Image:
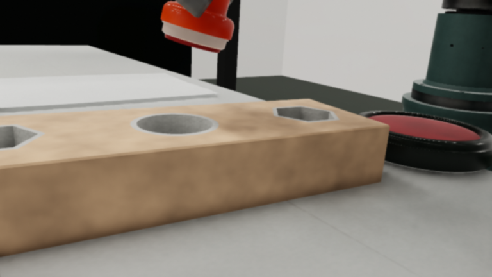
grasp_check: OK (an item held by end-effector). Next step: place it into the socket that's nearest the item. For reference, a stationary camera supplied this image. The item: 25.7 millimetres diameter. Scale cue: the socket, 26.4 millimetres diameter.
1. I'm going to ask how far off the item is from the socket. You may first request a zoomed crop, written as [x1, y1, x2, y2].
[110, 10, 280, 180]
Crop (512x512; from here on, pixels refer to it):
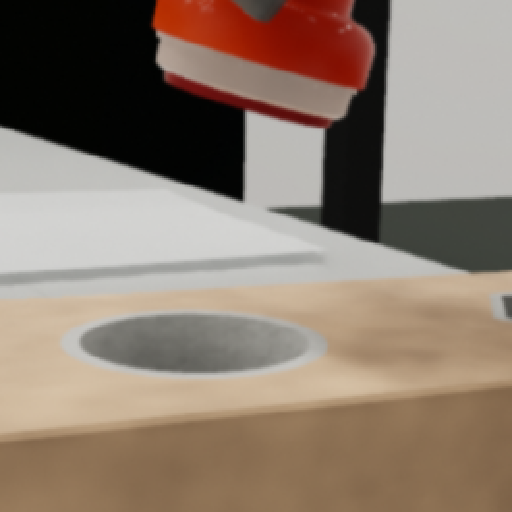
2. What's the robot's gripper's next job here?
Tilt the item's back end 13 degrees to the left, pivoting on its lower end. Move the item 5.7 mm to the left and 10.5 mm nearer to the camera. Then slide it straight in.
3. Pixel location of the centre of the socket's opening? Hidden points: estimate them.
[196, 340]
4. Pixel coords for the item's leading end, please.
[248, 103]
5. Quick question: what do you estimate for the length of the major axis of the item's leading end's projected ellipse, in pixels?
187 px
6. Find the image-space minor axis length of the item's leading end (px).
14 px
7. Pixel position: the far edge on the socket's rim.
[198, 313]
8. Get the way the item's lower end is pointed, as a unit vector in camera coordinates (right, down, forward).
[-0.28, 0.93, 0.25]
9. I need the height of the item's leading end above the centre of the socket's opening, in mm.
26.6 mm
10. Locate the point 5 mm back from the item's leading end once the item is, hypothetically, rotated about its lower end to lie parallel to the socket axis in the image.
[249, 60]
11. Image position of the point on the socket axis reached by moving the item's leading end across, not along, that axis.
[198, 108]
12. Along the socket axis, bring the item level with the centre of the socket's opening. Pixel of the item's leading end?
[244, 320]
